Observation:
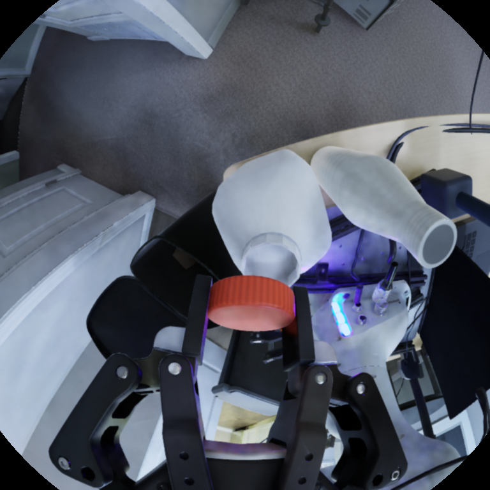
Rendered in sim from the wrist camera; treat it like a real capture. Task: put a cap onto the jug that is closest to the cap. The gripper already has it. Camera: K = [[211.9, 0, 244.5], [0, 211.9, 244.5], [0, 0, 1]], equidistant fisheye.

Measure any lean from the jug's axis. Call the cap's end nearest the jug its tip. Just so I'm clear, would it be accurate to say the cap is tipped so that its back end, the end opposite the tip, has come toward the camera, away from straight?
No
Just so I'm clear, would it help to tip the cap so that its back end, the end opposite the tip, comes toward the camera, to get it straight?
Yes
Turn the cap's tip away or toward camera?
away
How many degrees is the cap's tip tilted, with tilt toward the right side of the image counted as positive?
-5°
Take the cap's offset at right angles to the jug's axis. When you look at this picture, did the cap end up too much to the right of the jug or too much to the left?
left
